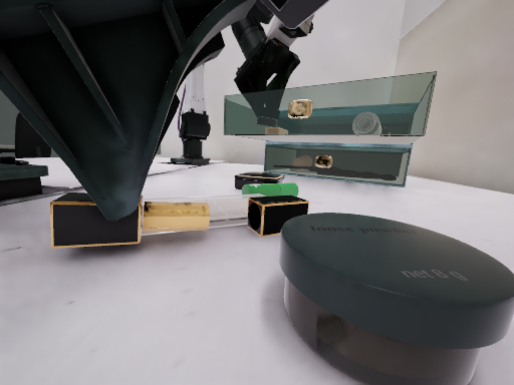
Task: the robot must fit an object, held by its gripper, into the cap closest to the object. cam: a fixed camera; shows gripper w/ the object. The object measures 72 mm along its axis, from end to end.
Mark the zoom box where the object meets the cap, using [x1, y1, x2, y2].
[80, 130, 280, 330]
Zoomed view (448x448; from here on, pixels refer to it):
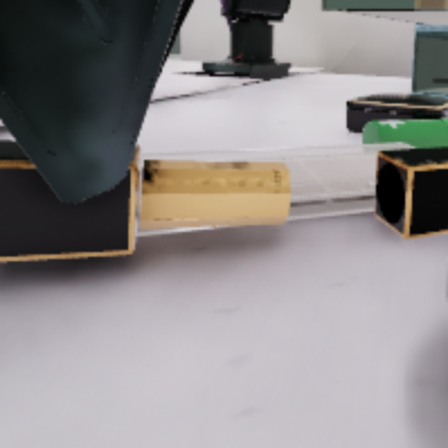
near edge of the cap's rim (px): [404, 192]
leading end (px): [283, 193]
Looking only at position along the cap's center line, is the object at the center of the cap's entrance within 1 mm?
no
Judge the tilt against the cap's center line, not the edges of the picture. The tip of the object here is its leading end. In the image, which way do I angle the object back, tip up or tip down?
Tip up
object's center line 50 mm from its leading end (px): [73, 194]
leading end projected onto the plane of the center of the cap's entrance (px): [381, 184]
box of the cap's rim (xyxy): [376, 162, 405, 224]
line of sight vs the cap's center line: 63 degrees
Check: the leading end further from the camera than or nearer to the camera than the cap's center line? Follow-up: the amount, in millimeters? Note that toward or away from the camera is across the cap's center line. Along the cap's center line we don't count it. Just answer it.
further, 5.3 mm
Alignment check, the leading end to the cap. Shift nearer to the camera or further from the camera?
nearer
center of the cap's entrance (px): [390, 193]
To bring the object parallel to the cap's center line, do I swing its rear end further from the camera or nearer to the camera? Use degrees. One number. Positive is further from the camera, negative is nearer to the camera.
-1
